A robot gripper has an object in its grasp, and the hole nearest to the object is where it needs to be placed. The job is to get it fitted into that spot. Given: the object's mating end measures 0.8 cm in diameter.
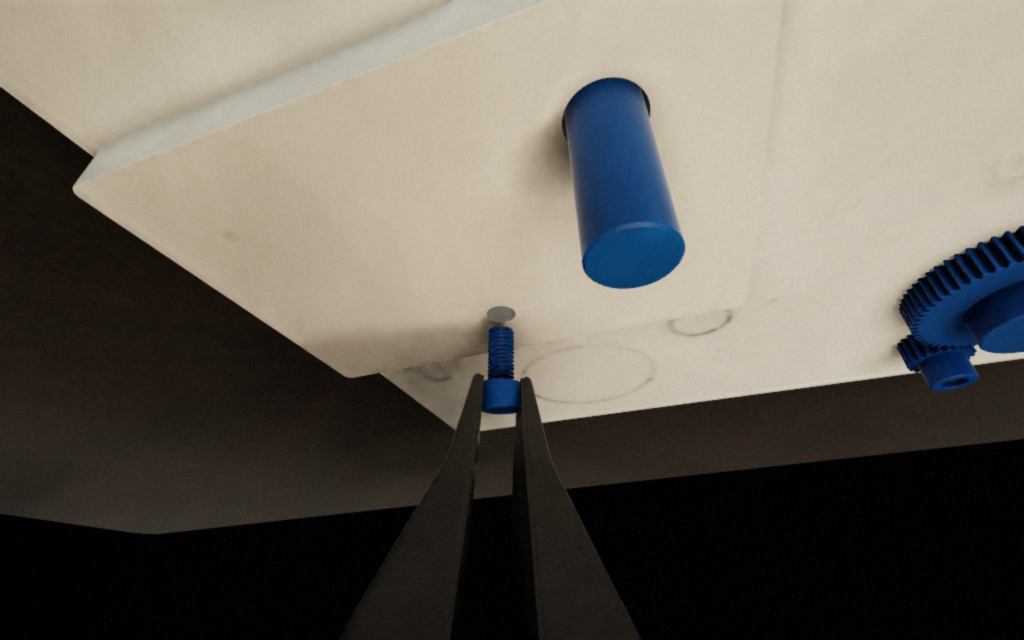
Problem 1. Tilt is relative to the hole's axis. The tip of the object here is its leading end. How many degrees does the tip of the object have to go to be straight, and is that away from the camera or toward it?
10.3°, away from the camera
